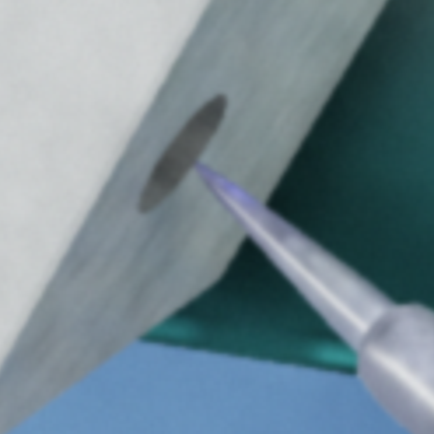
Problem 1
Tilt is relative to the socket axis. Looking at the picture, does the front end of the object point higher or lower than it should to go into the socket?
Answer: higher
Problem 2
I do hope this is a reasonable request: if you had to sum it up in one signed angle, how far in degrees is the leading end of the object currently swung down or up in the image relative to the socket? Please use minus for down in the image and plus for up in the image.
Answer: +5°
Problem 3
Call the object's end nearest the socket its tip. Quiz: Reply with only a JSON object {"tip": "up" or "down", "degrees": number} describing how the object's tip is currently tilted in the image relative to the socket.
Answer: {"tip": "up", "degrees": 5}
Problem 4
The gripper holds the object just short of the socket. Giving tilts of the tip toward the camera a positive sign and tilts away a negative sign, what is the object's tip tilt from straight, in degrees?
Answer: -14°
